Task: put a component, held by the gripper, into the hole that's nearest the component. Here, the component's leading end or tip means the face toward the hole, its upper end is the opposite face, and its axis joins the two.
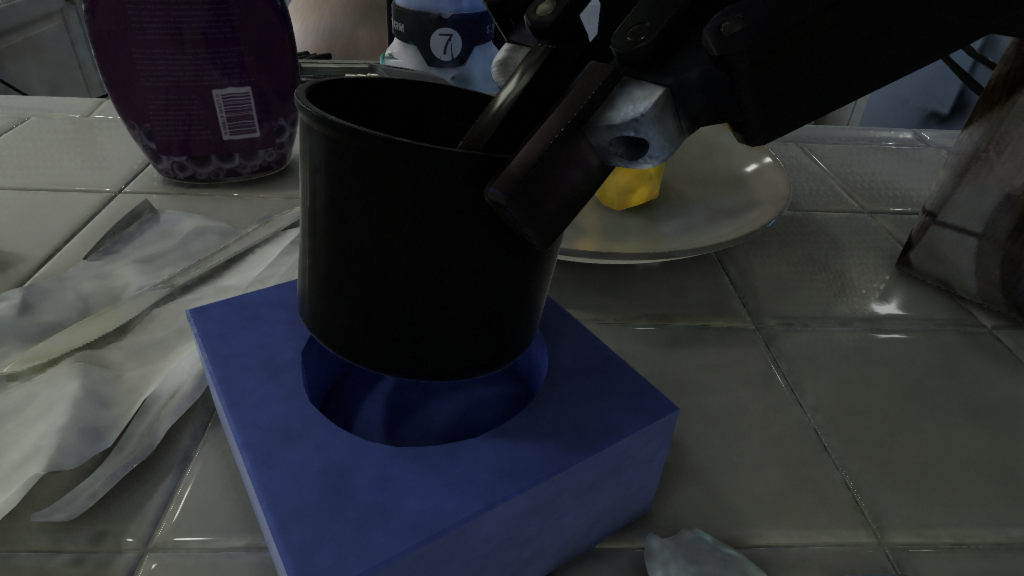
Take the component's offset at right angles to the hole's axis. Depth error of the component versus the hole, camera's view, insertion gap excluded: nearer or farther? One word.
farther
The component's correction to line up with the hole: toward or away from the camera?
Toward
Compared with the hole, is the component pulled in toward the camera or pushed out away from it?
Pushed out
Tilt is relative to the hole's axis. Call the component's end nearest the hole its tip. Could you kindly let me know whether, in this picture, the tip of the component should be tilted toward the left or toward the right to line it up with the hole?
The tip should be tilted toward the right.
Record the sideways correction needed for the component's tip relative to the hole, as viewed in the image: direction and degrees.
Right, 10°
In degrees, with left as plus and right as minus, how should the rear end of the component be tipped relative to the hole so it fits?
+10°
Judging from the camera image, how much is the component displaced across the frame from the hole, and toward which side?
2.0 mm toward the left
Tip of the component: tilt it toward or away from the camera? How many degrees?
Away, 7°
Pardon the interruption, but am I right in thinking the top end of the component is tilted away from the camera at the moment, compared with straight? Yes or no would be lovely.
Yes
